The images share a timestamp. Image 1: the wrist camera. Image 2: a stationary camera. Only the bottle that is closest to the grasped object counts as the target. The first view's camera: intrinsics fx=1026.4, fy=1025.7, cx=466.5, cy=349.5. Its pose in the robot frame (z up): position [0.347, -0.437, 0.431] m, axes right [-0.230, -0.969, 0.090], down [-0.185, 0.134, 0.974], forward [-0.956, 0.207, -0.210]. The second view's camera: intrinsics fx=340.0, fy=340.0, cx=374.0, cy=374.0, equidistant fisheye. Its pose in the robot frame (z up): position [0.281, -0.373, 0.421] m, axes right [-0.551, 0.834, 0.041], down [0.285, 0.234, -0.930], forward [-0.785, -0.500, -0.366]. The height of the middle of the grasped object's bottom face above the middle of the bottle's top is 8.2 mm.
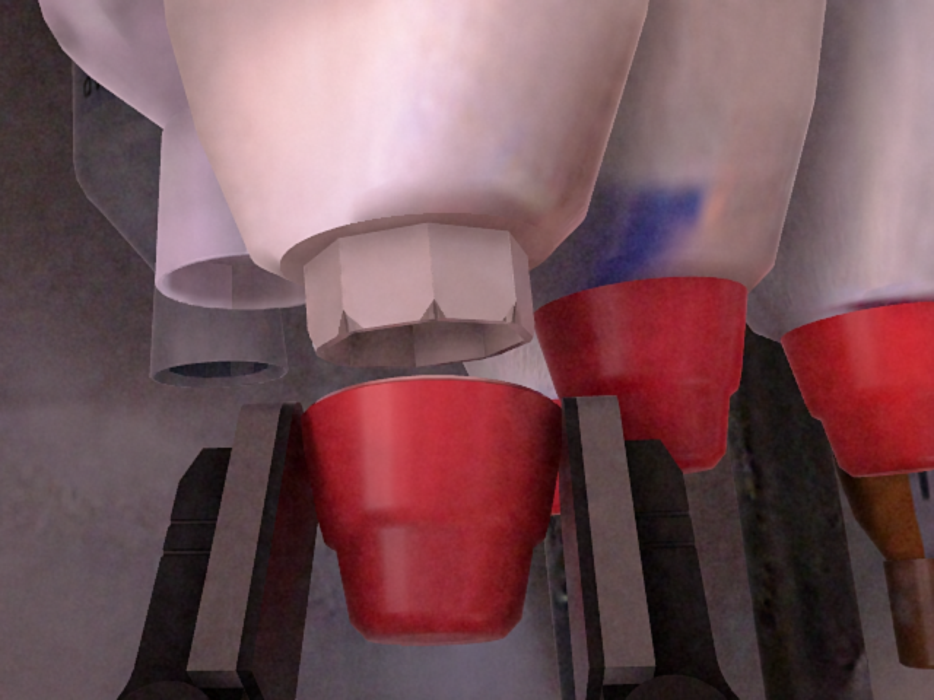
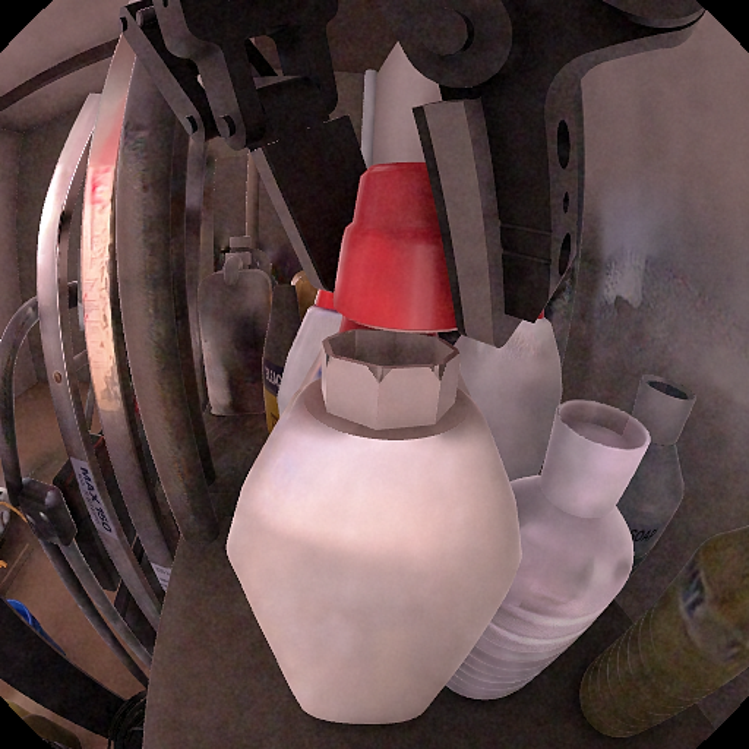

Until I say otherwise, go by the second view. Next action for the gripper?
Swing the grasped object's back end 4° right and 10° farther from the camera, pivoting on its leading end. Shift the grasped object 5.0 mm left and 5.8 mm closer to the camera. Then push it straight on.
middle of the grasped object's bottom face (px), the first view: (433, 418)
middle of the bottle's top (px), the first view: (425, 346)
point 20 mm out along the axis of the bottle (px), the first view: (438, 504)
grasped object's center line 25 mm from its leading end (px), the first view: (435, 612)
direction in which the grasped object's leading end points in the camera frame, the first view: [-0.02, -0.93, 0.37]
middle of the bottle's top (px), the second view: (389, 344)
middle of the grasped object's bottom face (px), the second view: (416, 301)
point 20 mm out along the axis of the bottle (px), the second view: (394, 243)
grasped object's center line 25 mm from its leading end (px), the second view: (416, 181)
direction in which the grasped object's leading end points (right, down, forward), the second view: [0.04, 0.86, 0.51]
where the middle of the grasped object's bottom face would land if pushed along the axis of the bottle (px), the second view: (413, 338)
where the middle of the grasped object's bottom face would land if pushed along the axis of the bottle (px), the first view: (428, 358)
